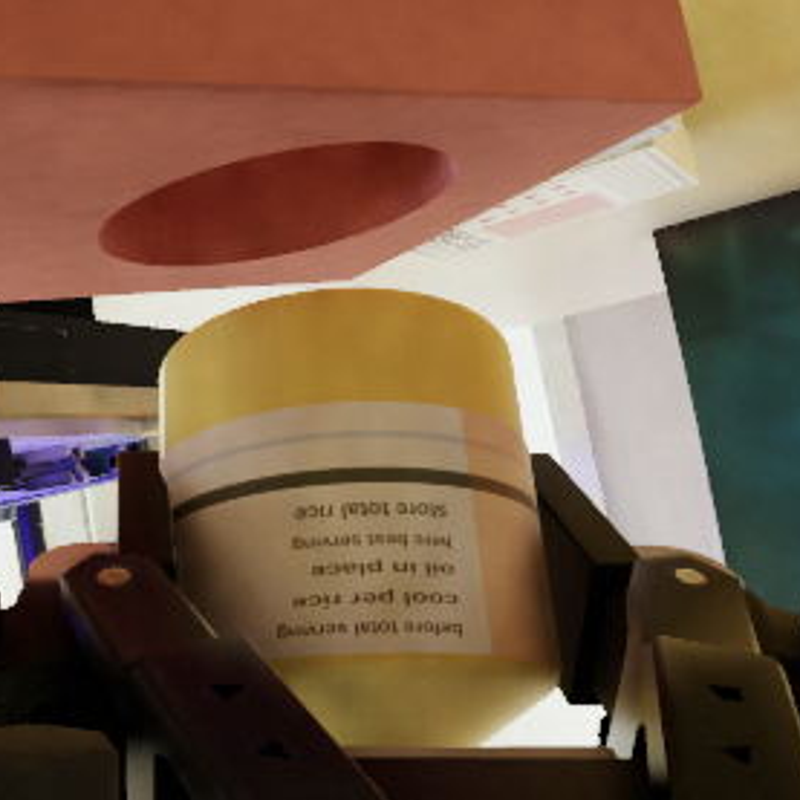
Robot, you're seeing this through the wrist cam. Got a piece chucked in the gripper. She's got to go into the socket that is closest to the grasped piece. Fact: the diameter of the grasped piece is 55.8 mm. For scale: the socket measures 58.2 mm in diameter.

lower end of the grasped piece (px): (330,360)
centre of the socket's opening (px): (275,213)
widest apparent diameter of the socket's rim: 366 px
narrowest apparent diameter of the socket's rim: 102 px
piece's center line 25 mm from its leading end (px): (341,510)
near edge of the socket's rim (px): (261,154)
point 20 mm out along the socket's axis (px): (298,332)
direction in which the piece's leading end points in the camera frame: [-0.01, -0.92, 0.39]
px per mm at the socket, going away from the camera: 1.7
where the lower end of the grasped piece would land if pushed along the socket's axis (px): (300,209)
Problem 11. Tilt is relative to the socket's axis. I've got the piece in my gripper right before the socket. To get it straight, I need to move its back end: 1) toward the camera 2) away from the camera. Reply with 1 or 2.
2
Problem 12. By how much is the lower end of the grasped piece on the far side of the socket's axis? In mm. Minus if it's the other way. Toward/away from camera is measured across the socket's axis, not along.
0.9
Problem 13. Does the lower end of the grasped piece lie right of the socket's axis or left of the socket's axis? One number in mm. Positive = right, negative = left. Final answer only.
4.1
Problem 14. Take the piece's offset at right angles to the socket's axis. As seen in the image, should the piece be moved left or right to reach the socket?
Left
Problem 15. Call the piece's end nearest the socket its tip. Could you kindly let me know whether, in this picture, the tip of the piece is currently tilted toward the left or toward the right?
The tip is tilted toward the right.
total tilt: 18.2°
